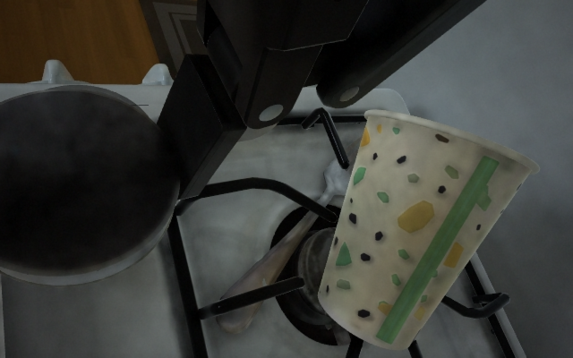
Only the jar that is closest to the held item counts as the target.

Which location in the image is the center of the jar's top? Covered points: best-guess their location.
(87, 141)

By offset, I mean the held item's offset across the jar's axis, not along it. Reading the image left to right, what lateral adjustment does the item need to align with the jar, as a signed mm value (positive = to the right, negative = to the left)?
+3 mm

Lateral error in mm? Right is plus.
-3 mm

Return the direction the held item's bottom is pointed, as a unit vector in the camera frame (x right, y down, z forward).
[-0.42, 0.40, 0.81]

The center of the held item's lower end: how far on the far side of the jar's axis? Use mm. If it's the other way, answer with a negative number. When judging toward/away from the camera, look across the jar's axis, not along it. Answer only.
-17

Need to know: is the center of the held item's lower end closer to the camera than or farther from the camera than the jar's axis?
Closer

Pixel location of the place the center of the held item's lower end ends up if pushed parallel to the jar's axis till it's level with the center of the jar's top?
(81, 199)

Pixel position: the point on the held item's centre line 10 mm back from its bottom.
(77, 178)

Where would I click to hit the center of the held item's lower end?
(80, 194)
